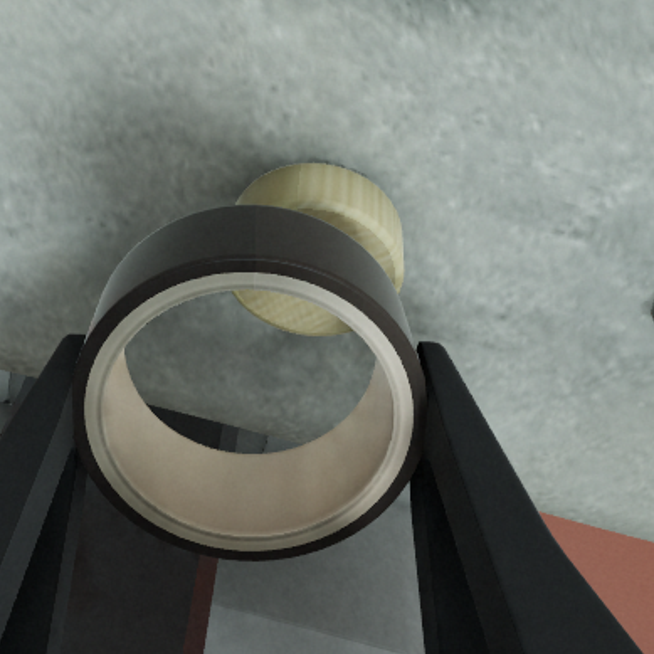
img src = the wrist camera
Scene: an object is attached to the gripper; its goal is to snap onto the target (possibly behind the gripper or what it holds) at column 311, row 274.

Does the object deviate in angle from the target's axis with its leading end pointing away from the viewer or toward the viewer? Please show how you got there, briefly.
If it were straight, the object would be seen about 48° from end-on
It's seen about 33° from end-on
Its rear end leans 48 - 33 = 15° toward the viewer, so its leading end points away from the viewer
Final answer: away

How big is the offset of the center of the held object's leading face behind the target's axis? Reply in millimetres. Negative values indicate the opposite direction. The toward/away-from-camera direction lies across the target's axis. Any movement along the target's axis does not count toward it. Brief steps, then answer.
Leading end at (249,348), target at (311,274)
Gap along the axis ≈ 20.4 mm
Pushed straight on, it lands at (263,259)
Its miss has a component of 8.0 px toward the viewer
Scale that way ≈ 4.25 px/mm
Offset = 8.0 / 4.25 = 1.9 mm
Final answer: -1.9

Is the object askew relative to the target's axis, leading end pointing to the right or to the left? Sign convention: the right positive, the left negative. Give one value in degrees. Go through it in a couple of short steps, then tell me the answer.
Leading end at (249,348)
10 mm back along its center line: (248,387)
If it were straight, that would be at (241,400)
The difference has a component of 5.9 px to the right
At about 6.95 px/mm, that's 5.9 / 6.95 = 0.8 mm
Its rear end leans asin(0.8 / 10) = 5° that way, so its leading end points to the left
Final answer: -5

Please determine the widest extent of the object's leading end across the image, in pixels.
314 px

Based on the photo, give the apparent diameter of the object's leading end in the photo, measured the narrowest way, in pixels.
273 px

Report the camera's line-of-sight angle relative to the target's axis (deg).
43 degrees

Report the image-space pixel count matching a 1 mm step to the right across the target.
5.7

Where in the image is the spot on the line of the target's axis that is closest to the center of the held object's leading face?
(303,364)
